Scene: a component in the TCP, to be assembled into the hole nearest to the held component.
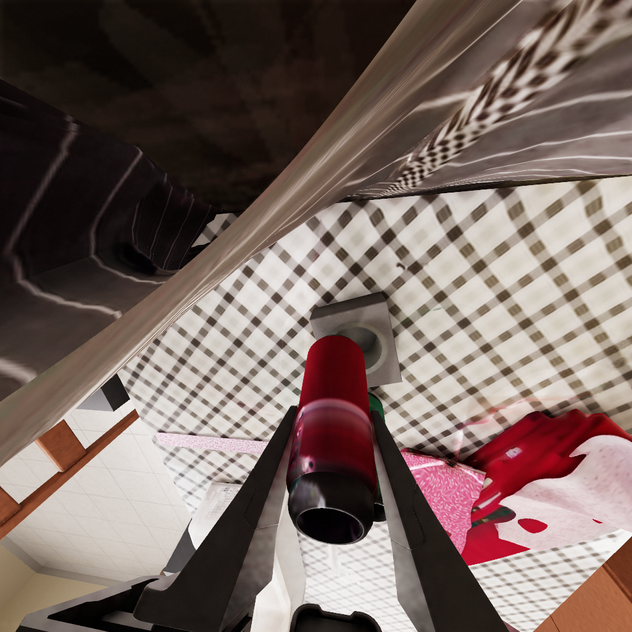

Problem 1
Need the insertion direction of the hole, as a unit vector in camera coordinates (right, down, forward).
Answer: [0.12, -0.36, 0.92]

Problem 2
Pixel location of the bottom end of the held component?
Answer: (335, 355)

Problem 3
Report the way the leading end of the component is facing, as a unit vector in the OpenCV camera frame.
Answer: [0.11, -0.37, 0.92]

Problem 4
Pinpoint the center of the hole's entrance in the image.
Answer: (355, 350)

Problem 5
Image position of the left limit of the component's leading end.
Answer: (311, 356)

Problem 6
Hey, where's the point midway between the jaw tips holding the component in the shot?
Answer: (335, 409)

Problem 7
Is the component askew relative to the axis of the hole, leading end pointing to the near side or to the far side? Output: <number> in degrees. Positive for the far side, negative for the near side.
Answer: -1

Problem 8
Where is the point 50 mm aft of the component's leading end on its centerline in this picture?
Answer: (334, 396)

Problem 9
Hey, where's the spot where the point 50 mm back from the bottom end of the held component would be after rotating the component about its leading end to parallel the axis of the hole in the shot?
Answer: (333, 396)

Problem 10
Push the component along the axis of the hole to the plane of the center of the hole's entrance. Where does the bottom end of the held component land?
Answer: (335, 344)

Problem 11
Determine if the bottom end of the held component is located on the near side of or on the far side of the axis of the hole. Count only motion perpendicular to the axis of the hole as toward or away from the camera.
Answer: near side

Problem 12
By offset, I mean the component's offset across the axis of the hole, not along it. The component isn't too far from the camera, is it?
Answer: No, it isn't.
